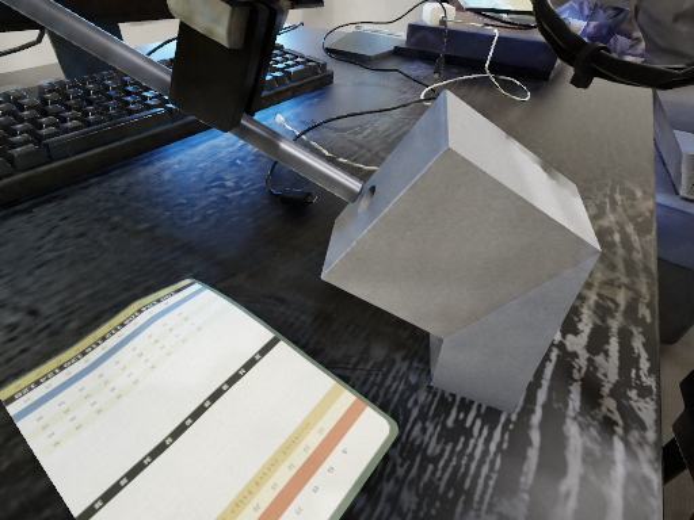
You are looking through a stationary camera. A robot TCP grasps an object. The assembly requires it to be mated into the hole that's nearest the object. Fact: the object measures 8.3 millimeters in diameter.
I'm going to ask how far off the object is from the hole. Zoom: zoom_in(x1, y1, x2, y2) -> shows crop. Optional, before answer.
zoom_in(260, 110, 400, 250)
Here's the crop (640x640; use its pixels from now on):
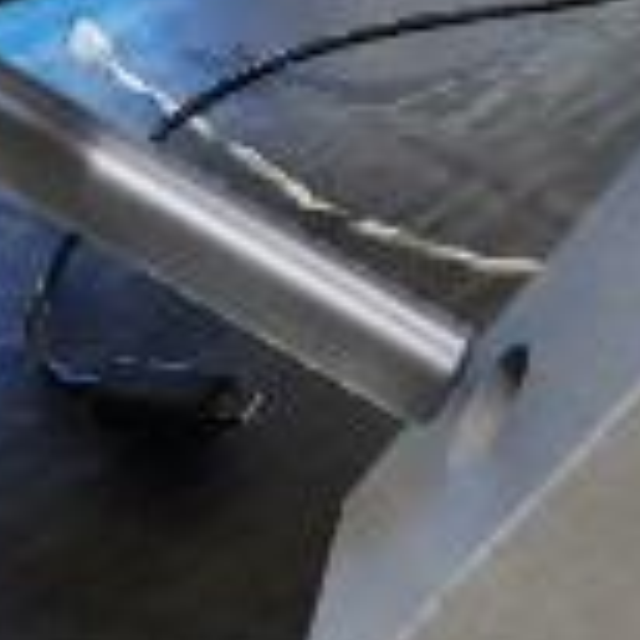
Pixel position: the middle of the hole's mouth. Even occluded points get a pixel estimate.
(488, 405)
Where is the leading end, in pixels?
(454, 384)
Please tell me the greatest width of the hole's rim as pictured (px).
144 px
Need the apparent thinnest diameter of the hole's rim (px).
38 px
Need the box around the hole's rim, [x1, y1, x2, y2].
[449, 342, 529, 468]
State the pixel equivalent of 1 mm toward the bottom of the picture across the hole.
13.2
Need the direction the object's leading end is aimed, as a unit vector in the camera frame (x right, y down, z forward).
[0.87, 0.49, 0.09]
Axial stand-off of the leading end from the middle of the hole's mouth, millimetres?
3 mm
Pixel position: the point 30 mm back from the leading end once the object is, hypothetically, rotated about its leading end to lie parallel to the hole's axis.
(99, 176)
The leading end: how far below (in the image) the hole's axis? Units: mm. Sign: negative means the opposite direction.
0
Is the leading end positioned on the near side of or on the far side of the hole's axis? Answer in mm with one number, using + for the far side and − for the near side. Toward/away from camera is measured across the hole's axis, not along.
0
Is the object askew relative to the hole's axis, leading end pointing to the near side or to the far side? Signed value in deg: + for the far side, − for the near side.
-12
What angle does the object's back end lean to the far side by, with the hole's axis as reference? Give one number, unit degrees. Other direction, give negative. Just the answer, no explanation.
12
